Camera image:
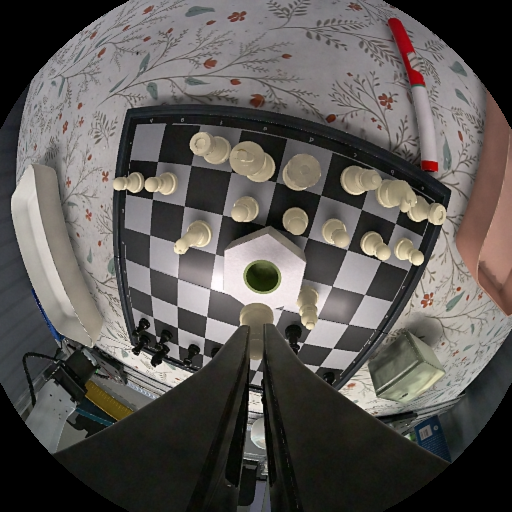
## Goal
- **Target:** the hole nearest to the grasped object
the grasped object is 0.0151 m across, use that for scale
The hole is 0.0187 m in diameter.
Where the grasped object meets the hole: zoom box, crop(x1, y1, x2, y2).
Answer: crop(200, 230, 350, 380)
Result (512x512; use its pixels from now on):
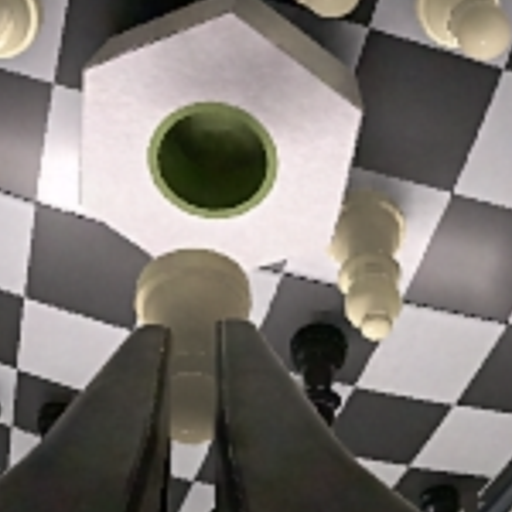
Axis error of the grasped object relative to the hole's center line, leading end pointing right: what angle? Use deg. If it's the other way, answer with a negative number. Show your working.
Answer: Leading end at (193, 288)
20 mm back along its center line: (192, 410)
If it were straight, that would be at (167, 397)
The difference has a component of 28.1 px right
At about 9.03 px/mm, that's 28.1 / 9.03 = 3.1 mm
Its tail end leans asin(3.1 / 20) = 9° that way, so its leading end points left
So: -9
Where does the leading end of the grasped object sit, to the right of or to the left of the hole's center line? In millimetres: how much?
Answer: 1.8 mm right
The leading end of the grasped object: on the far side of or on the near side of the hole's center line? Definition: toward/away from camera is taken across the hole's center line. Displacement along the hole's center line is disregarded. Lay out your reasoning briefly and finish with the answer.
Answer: Leading end at (193, 288), hole at (212, 162)
Gap along the axis ≈ 29.0 mm
Pushed straight in, it lands at (218, 184)
Its miss has a component of 19.5 px to the far side
Scale that way ≈ 5.16 px/mm
Offset = 19.5 / 5.16 = 3.8 mm
So: Far side
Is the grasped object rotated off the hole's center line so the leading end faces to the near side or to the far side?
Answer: Near side
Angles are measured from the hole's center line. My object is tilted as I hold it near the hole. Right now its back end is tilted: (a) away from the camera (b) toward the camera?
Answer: a
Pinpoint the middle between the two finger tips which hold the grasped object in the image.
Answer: (192, 368)
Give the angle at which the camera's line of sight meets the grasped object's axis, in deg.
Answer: 45
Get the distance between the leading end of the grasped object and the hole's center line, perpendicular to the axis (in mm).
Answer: 4.2
